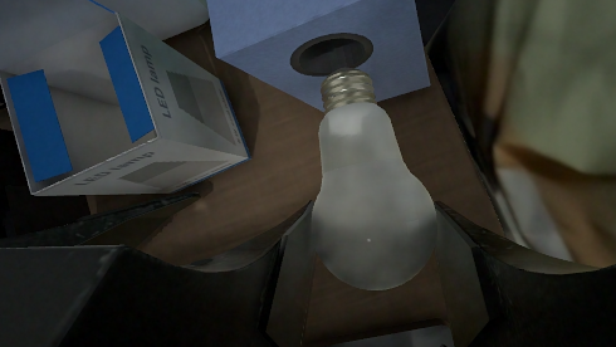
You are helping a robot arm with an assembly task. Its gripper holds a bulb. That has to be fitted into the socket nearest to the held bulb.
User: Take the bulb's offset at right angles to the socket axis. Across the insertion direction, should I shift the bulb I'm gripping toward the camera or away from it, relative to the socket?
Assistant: I should shift it toward the camera.
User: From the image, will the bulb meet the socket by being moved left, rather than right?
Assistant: Yes
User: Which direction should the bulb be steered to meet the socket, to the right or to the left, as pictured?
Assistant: It should be steered to the left.
